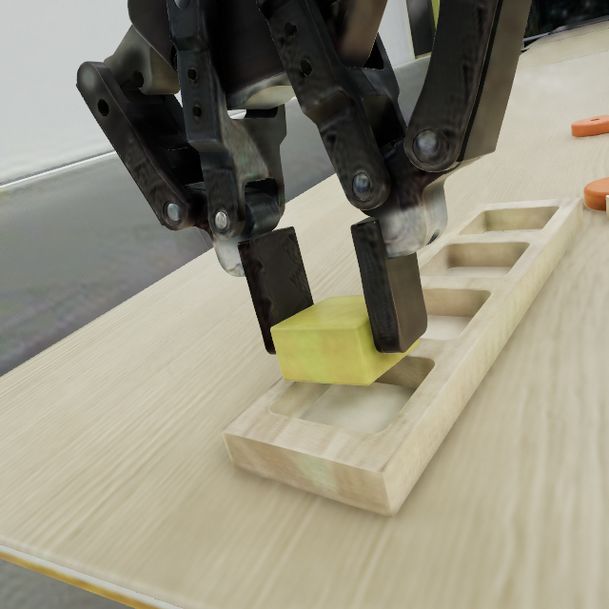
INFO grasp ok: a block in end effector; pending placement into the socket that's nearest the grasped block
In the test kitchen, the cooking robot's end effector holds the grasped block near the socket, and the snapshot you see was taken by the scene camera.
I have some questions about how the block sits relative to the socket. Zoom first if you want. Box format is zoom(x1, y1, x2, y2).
zoom(220, 180, 550, 510)
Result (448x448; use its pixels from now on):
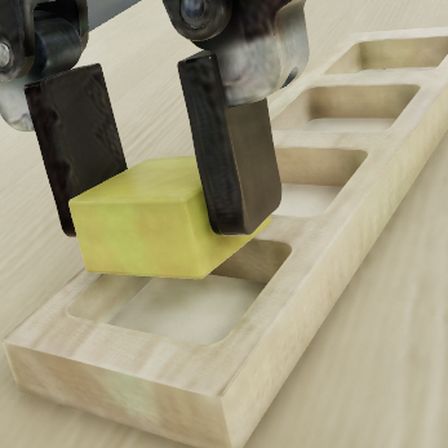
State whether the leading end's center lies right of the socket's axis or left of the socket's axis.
right
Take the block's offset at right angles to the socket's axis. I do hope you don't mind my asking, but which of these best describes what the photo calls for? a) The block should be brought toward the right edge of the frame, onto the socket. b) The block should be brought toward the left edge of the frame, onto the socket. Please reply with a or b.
b
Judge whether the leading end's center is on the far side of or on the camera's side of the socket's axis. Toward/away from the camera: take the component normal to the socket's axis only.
far side
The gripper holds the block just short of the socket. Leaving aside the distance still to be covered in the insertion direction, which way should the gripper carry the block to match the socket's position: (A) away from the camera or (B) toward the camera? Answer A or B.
B
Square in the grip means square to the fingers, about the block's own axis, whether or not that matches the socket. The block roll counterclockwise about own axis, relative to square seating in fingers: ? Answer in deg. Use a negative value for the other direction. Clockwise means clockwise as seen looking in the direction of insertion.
-5.2
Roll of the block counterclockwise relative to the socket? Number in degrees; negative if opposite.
-0.2
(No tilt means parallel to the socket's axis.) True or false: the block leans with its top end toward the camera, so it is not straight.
False
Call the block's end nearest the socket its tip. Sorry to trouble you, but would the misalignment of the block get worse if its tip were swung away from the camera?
No
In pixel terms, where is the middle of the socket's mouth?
x=180, y=278
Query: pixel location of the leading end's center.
x=179, y=248
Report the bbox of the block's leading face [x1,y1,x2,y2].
[84, 223, 274, 281]
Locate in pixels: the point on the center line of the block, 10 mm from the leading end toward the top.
x=170, y=206
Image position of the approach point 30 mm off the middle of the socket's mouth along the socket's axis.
x=150, y=154
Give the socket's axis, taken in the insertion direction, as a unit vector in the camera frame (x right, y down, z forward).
[0.24, 0.90, 0.36]
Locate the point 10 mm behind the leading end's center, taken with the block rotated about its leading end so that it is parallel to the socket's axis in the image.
x=170, y=209
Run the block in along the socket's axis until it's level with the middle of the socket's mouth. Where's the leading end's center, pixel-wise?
x=184, y=268
